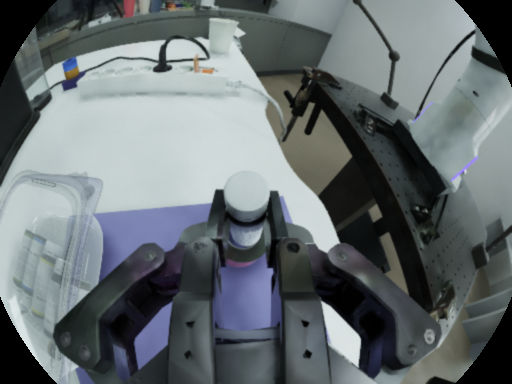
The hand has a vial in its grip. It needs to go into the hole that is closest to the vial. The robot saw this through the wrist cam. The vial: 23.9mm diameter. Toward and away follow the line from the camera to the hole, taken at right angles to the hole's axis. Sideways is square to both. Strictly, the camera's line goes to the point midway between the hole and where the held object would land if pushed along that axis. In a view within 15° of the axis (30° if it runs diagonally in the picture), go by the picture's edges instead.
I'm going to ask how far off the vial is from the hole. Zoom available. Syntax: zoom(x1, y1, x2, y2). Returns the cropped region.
zoom(190, 170, 300, 280)
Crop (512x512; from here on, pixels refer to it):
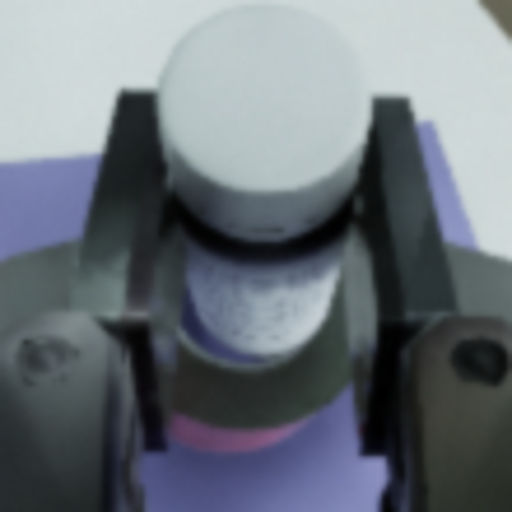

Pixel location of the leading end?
[262, 293]

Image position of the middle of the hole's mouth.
[242, 292]

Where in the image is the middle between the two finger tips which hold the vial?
[263, 156]

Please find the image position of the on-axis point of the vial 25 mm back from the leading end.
[262, 253]

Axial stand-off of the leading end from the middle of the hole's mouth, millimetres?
5 mm

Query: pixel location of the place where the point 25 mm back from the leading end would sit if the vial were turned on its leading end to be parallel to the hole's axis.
[293, 236]

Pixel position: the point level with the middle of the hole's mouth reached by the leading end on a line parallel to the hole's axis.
[257, 302]

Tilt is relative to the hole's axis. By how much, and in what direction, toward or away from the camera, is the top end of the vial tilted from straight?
10.6° toward the camera

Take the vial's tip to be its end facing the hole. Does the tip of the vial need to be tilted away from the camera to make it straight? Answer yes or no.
no

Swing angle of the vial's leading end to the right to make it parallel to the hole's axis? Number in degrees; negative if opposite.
-6.8

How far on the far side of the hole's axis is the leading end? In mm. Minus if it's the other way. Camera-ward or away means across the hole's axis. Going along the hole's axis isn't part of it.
-1

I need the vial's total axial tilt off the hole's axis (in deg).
12.6
